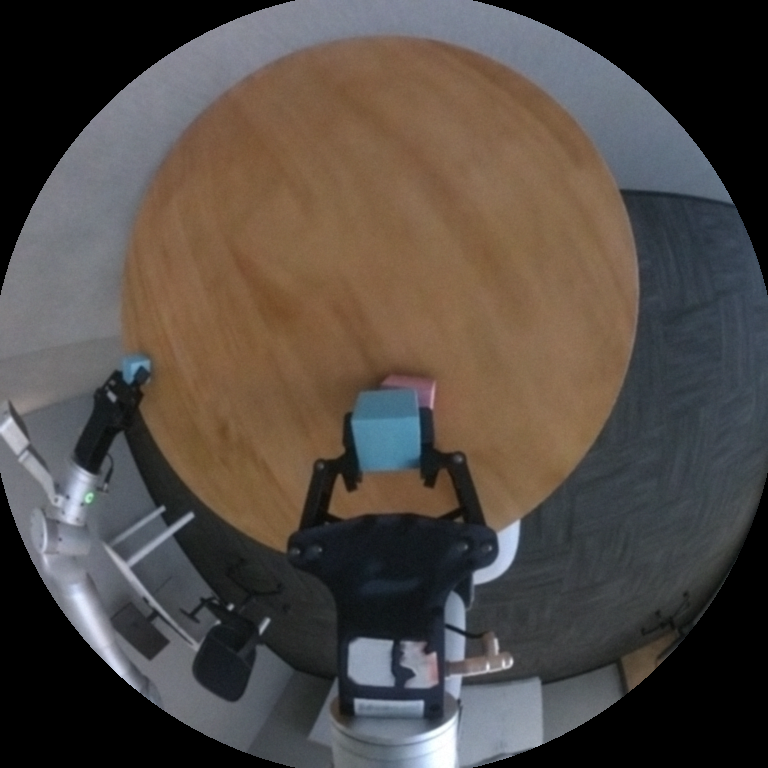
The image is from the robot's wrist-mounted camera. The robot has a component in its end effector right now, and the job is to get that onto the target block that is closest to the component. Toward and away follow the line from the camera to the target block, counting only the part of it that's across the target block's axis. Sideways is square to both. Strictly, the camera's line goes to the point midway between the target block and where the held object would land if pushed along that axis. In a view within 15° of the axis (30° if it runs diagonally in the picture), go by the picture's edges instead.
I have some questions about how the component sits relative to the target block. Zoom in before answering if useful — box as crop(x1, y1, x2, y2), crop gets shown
crop(350, 360, 480, 490)
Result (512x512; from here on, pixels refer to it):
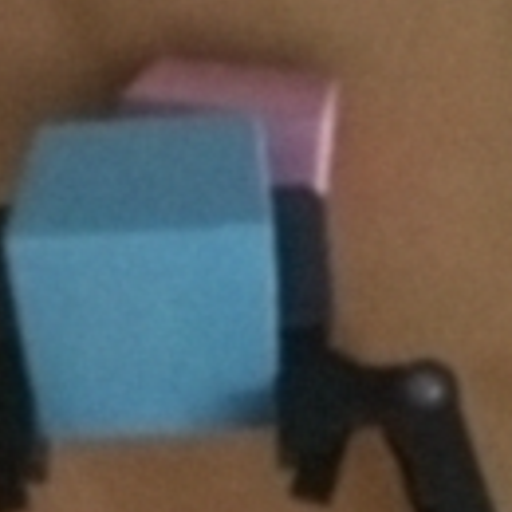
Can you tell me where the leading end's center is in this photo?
[156, 213]
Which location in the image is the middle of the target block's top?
[212, 205]
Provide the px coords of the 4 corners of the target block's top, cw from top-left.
[116, 93], [327, 116], [305, 313], [107, 286]
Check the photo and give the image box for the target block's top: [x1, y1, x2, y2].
[107, 93, 327, 313]
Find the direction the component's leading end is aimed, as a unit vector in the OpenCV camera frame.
[0.05, -0.40, 0.91]
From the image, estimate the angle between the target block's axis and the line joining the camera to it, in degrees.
21 degrees
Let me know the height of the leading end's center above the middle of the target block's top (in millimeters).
6 mm
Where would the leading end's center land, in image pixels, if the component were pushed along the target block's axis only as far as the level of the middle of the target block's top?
[165, 199]
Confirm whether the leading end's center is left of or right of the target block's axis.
left
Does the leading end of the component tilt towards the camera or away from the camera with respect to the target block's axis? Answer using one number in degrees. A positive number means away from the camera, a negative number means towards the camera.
-5
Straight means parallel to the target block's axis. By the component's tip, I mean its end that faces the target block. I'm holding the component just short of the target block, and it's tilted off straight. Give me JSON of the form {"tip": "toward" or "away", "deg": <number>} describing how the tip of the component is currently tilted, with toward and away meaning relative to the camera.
{"tip": "toward", "deg": 5}
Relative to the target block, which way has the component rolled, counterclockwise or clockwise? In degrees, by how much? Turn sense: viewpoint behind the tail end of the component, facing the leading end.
counterclockwise, 7 degrees
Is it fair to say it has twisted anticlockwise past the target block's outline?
Yes
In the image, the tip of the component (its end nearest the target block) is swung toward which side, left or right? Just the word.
left
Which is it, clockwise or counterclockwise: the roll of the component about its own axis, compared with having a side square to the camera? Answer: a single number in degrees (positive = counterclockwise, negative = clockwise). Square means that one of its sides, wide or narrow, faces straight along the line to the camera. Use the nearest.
+8
